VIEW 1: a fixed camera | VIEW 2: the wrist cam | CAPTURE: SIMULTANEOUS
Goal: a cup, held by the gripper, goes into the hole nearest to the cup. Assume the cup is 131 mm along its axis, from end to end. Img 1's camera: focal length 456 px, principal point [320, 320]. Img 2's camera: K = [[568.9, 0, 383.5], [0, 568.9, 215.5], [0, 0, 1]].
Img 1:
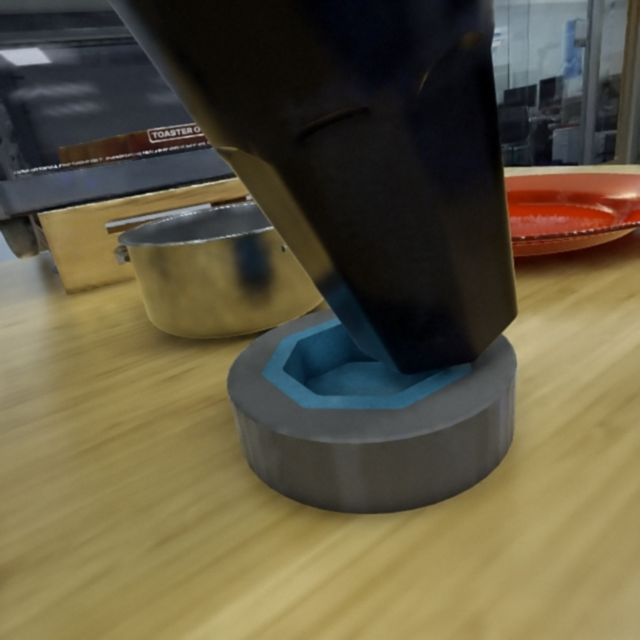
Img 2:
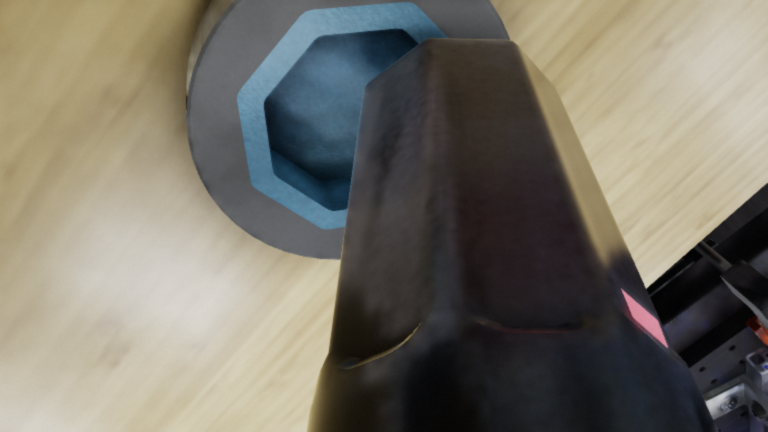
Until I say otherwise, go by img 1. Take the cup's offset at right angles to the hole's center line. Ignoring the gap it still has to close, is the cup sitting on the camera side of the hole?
No

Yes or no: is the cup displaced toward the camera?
No

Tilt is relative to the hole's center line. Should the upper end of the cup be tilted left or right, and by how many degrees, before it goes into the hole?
Right, 15 degrees

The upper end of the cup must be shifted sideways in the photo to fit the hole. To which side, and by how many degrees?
Right, 15°

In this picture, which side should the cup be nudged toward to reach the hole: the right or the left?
It should be nudged toward the left.

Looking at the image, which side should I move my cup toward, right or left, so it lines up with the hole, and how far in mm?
Left, 23.4 mm

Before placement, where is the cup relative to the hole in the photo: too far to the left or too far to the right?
It's too far to the right.

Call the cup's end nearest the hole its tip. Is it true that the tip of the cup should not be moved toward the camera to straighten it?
No

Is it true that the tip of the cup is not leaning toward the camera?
Yes

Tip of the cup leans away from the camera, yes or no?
Yes
